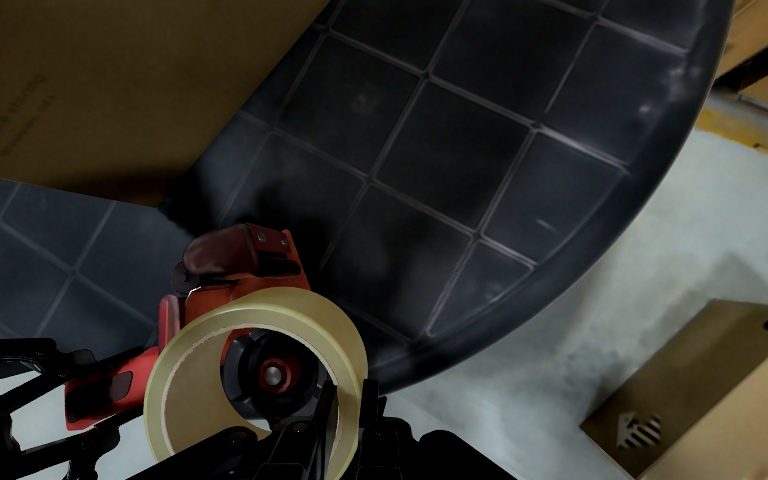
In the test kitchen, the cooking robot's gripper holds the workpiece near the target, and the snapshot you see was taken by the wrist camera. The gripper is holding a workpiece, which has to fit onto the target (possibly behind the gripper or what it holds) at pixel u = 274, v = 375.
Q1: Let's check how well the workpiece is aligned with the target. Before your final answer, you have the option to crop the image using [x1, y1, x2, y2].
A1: [120, 220, 360, 460]
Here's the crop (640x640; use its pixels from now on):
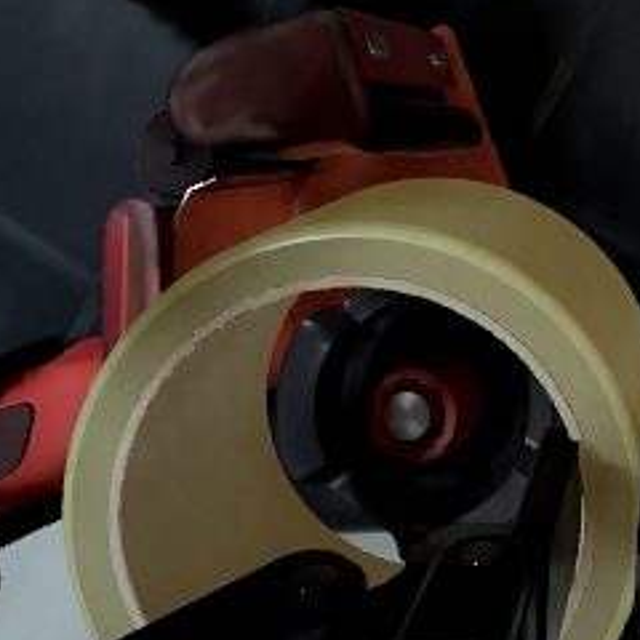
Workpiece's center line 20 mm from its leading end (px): (410, 438)
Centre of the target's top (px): (411, 415)
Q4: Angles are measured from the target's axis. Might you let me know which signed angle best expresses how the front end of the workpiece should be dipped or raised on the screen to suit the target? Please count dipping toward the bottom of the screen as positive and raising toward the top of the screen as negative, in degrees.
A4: +6°
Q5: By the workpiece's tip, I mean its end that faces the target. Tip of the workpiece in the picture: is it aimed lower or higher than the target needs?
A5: higher
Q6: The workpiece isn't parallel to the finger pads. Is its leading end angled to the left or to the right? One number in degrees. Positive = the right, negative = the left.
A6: 0
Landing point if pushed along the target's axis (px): (457, 384)
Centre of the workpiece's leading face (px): (439, 396)
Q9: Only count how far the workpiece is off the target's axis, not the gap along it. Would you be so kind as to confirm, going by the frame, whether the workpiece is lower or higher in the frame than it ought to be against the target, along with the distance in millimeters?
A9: Higher, 7.6 mm
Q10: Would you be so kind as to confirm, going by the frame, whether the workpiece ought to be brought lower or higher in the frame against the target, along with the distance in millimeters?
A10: Lower, 7.6 mm
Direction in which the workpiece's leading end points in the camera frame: [-0.01, -0.01, 1.00]
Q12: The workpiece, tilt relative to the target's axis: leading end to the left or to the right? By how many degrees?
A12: 7° left
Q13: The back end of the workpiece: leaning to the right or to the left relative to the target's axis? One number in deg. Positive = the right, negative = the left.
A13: 7
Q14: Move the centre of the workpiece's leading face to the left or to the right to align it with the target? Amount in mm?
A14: 10.8 mm left
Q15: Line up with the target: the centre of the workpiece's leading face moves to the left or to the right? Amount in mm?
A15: 10.8 mm left
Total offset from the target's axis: 13.2 mm
